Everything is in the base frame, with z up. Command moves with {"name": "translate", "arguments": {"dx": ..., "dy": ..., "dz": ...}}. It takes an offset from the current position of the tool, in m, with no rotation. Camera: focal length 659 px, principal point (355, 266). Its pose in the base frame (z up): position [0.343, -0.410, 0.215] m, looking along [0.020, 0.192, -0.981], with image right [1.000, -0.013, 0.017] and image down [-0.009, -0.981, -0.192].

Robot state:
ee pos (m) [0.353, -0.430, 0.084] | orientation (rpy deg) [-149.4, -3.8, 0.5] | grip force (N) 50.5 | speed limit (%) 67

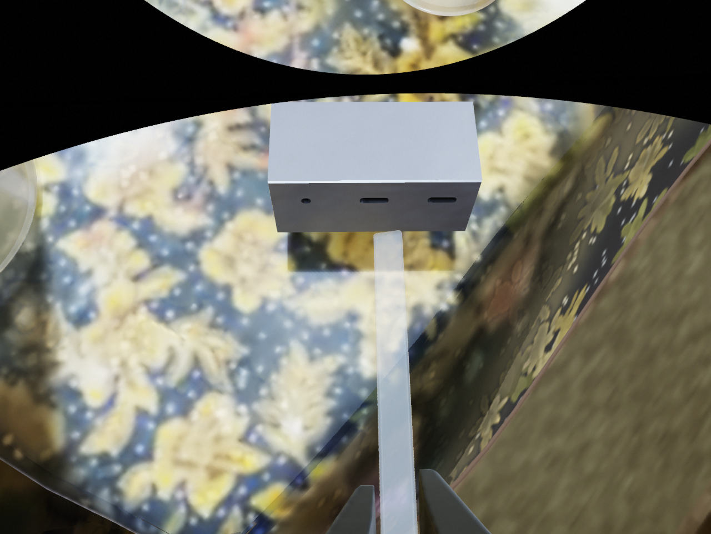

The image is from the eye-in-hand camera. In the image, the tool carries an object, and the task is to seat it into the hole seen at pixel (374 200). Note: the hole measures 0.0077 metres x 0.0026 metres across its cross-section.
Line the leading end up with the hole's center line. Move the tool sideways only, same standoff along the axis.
{"name": "translate", "arguments": {"dx": -0.003, "dy": -0.002, "dz": -0.008}}
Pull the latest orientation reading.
[-149.4, -3.8, 0.5]
